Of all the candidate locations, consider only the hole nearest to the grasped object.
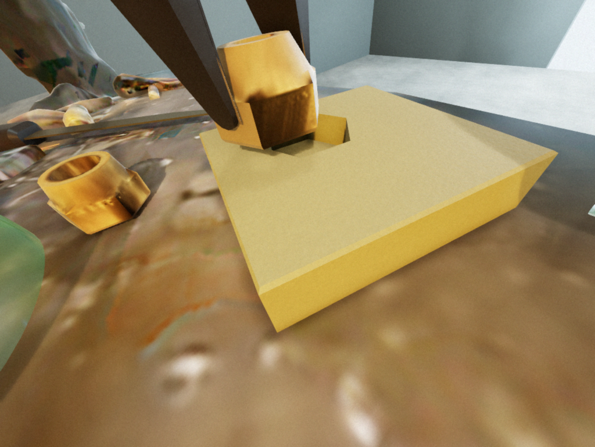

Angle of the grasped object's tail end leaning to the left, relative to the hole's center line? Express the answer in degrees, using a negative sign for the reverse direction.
3
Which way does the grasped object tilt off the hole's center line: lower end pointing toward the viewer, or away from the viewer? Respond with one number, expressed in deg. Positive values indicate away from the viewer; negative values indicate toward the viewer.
-2
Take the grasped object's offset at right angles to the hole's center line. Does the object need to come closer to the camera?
No.
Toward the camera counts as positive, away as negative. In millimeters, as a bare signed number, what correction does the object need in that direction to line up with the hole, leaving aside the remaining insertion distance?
-13.4
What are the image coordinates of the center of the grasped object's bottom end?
(273, 125)
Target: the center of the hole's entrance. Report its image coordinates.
(304, 131)
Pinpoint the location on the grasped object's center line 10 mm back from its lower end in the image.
(263, 83)
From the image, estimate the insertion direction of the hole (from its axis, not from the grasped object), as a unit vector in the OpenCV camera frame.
[0.11, 0.69, 0.72]
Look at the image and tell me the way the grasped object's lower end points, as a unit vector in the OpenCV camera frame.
[0.16, 0.71, 0.69]
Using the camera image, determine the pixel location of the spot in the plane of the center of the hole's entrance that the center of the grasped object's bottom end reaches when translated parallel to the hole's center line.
(278, 155)
